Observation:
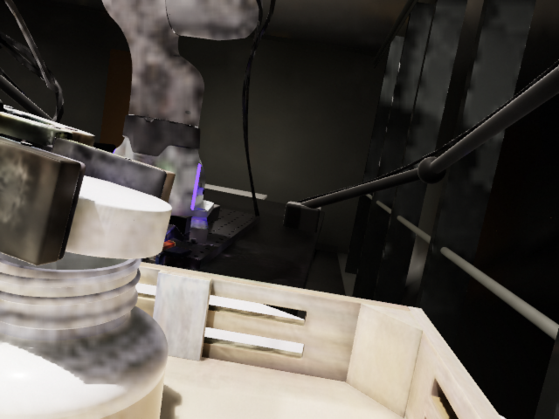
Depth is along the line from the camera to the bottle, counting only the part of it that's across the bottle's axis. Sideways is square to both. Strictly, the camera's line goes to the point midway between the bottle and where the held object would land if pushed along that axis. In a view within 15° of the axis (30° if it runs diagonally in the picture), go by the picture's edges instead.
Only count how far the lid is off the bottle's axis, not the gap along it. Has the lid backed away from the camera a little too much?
No

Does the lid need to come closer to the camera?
No.

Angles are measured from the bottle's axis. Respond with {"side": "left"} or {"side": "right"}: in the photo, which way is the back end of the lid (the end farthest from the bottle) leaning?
{"side": "right"}

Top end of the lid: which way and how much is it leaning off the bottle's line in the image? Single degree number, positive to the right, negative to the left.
8.4°

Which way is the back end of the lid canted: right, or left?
It's canted right.

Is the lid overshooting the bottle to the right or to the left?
right

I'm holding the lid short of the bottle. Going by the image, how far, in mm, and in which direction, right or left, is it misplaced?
2.7 mm, right

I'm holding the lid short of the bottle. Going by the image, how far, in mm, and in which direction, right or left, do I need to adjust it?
2.7 mm, left
